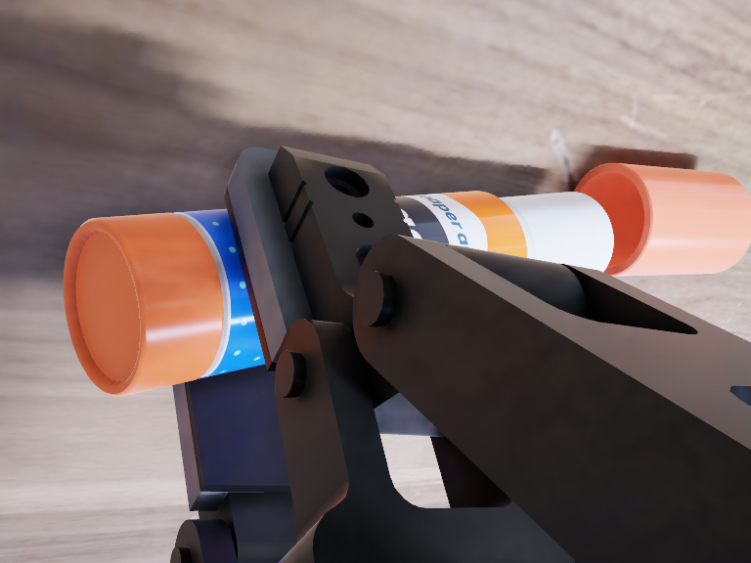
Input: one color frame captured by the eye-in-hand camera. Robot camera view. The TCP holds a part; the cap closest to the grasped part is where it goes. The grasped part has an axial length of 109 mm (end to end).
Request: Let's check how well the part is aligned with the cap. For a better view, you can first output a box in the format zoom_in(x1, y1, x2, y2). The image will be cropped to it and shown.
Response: zoom_in(370, 60, 670, 360)
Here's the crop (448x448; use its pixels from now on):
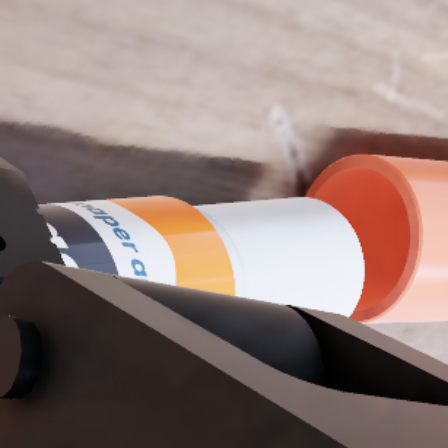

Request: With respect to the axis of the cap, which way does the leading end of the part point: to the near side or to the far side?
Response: far side

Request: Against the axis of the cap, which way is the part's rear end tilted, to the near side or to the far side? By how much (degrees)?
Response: 11.3 degrees to the near side
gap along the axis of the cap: 8 mm
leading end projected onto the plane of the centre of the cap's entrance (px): (341, 268)
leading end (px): (303, 267)

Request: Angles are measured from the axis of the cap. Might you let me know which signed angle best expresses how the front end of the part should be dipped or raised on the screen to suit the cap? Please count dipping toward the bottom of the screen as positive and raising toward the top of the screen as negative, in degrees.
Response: +5.1°

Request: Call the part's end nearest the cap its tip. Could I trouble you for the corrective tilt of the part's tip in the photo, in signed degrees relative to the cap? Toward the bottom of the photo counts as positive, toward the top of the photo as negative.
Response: +5.1°
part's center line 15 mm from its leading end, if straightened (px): (224, 266)

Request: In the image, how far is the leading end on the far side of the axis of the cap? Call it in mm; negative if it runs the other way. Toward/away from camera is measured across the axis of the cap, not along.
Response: 2

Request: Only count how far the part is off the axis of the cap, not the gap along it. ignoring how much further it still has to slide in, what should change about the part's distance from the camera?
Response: make it closer
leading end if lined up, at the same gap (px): (314, 238)
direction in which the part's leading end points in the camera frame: [0.73, -0.12, 0.67]
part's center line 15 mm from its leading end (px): (240, 277)
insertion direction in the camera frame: [0.85, -0.02, 0.52]
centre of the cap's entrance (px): (353, 239)
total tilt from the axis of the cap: 12.4 degrees
